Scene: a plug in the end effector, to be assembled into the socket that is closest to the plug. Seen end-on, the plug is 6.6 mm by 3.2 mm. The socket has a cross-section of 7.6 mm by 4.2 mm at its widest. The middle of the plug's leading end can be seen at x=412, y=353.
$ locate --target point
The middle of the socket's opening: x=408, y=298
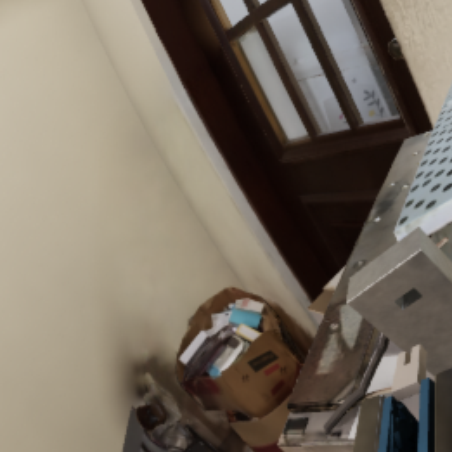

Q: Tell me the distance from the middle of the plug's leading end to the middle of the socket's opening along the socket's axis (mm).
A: 28.0
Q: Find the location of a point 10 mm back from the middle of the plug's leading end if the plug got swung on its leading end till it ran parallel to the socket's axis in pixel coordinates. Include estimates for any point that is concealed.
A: x=414, y=386
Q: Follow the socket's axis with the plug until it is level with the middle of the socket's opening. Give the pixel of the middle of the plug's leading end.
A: x=408, y=283
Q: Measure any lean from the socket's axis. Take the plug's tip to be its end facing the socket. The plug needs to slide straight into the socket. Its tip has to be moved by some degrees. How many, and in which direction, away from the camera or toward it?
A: 7.0 degrees, toward the camera.
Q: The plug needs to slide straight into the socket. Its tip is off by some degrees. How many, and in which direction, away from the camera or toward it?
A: 7.0 degrees, away from the camera.
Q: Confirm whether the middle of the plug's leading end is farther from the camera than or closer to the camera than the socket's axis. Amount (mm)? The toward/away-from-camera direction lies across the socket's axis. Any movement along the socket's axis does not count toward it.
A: 5.4 mm closer
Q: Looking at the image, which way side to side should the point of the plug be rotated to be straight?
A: Left
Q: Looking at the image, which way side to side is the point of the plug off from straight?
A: Right
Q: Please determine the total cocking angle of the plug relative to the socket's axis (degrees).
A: 9.3
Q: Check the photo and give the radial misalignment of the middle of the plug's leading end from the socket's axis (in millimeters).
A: 5.4
